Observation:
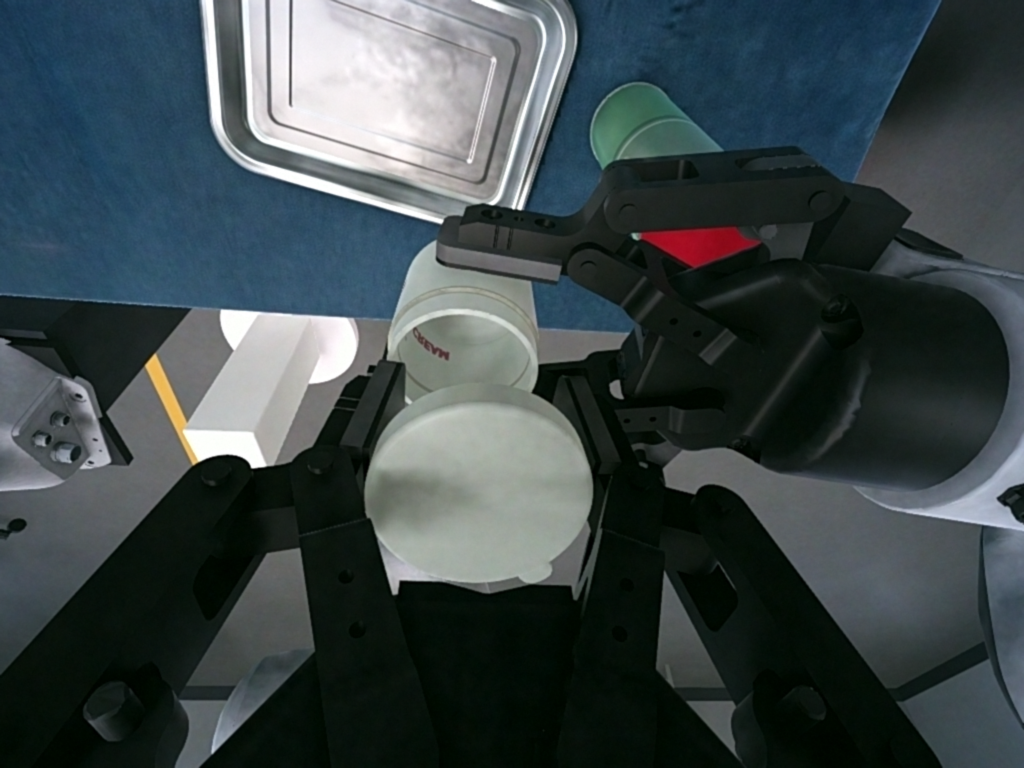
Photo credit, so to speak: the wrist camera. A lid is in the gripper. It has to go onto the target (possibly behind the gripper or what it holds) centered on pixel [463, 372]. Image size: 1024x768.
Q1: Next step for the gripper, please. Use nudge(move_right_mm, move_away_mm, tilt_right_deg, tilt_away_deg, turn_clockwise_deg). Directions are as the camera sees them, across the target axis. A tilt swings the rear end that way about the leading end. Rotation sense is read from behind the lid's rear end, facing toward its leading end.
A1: nudge(-6.3, -2.6, -2, 15, 0)
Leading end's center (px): (480,476)
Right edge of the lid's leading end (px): (584,479)
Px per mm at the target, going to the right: 3.3
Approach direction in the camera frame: [-0.02, -0.67, 0.74]
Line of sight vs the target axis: 41.0°
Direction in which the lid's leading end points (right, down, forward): [-0.07, -0.46, 0.89]
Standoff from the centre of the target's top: 36.2 mm
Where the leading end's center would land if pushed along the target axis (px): (483,380)
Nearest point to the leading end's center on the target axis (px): (455,468)
